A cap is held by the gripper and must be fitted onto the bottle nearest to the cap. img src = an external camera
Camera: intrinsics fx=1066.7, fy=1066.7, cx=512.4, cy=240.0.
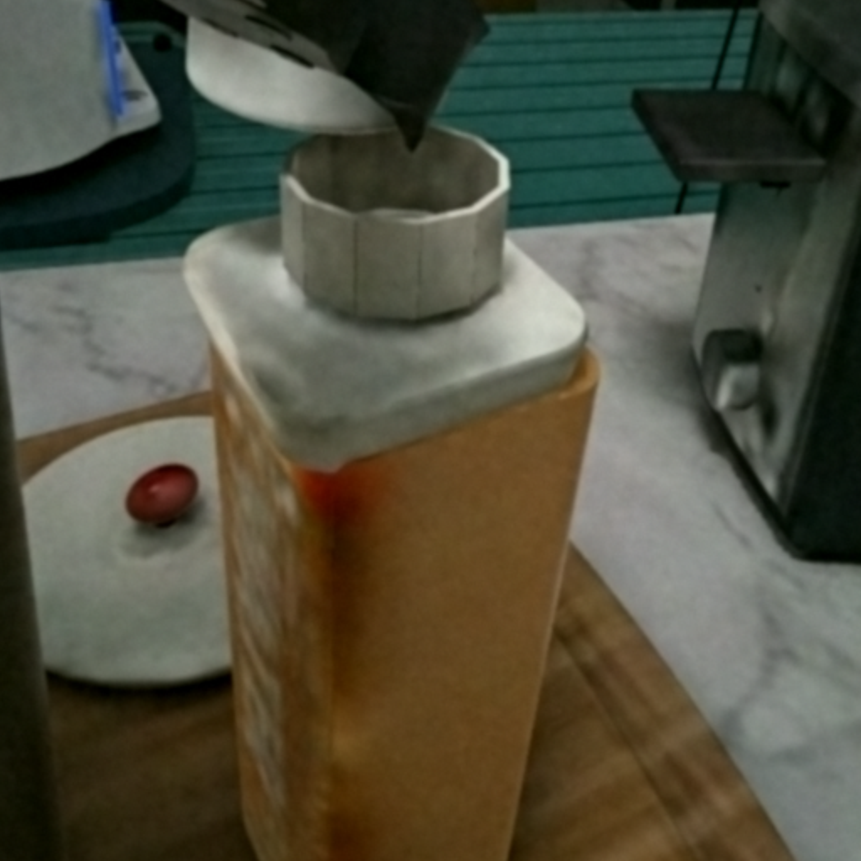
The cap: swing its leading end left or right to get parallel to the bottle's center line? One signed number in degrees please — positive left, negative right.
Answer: -5
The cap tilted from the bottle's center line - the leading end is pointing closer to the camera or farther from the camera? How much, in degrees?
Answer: closer, 1°
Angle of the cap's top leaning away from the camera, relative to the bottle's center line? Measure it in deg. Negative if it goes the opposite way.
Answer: 1
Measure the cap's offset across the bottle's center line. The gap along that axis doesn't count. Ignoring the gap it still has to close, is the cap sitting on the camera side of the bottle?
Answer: No
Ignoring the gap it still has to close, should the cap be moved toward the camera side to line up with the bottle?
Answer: Yes
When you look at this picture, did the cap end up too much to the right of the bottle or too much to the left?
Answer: left
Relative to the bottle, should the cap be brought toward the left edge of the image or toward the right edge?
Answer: It should be brought toward the right edge.
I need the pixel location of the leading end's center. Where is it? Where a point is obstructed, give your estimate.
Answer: x=319, y=84
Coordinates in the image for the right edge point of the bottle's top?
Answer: x=511, y=168
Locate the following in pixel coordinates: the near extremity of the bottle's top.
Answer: x=400, y=224
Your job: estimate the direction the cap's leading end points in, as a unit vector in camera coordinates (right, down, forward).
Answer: [-0.16, 0.87, 0.47]
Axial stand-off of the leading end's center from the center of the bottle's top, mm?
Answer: 8.2 mm
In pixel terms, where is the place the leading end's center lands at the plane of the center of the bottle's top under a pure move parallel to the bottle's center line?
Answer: x=320, y=129
